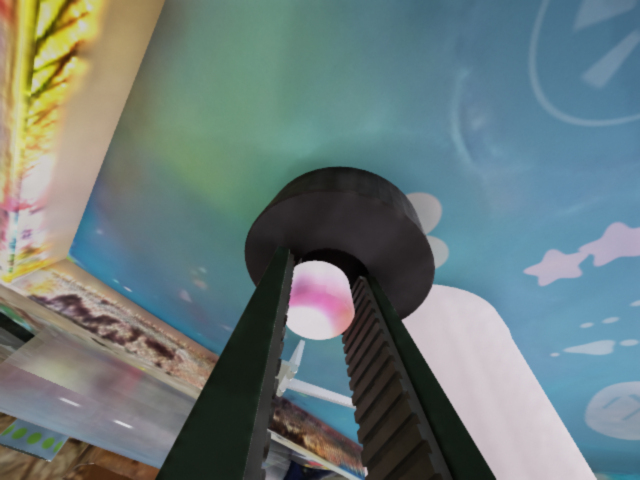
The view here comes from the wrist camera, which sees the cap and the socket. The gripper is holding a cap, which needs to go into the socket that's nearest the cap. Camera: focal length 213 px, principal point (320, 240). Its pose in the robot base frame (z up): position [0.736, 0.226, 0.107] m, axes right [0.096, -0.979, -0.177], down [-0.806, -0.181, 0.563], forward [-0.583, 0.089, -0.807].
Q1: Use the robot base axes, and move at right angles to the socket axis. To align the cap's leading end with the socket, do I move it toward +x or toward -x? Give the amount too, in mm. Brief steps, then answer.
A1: Move to the right ≈ 5.5 mm, along [-0.04, -1.00, 0.00]
Move further from the camera ≈ -0.7 mm, along [-1.00, 0.04, 0.00]
x: 5.5 × -0.04 + -0.7 × -1.0 = 0.5 mm
So: 0.5 mm +x

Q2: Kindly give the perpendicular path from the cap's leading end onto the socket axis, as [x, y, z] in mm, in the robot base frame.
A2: [0.5, -5.6, 0.0]

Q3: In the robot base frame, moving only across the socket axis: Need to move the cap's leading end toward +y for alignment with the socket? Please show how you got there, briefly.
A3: Move to the right ≈ 5.5 mm, along [-0.04, -1.00, 0.00]
Move further from the camera ≈ -0.7 mm, along [-1.00, 0.04, 0.00]
y: 5.5 × -1.0 + -0.7 × 0.04 = -5.5 mm
So: no

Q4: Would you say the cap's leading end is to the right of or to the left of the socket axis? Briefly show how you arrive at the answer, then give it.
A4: Leading end at (317, 287), socket at (332, 278)
Gap along the axis ≈ 6.5 mm
Pushed straight in, it lands at (320, 276)
Its miss has a component of 12.6 px to the left
Scale that way ≈ 2.27 px/mm
Offset = 12.6 / 2.27 = 5.6 mm
So: left

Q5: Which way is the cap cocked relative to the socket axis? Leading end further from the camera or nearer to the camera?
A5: further

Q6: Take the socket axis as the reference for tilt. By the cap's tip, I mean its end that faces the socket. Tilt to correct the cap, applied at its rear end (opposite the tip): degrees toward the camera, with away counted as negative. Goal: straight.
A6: -8°

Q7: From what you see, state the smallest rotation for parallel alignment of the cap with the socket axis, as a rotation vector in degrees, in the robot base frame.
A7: [-10, -7, 0]

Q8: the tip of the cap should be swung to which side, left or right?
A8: right

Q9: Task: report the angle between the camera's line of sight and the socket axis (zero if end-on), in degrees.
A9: 45

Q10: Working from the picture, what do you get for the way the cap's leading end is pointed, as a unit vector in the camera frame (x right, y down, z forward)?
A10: [0.00, -0.48, 0.88]

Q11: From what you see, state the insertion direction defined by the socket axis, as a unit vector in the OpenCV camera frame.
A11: [0.18, -0.56, 0.81]

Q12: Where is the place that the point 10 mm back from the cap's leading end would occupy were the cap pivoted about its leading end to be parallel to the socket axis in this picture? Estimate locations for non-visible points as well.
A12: (312, 306)
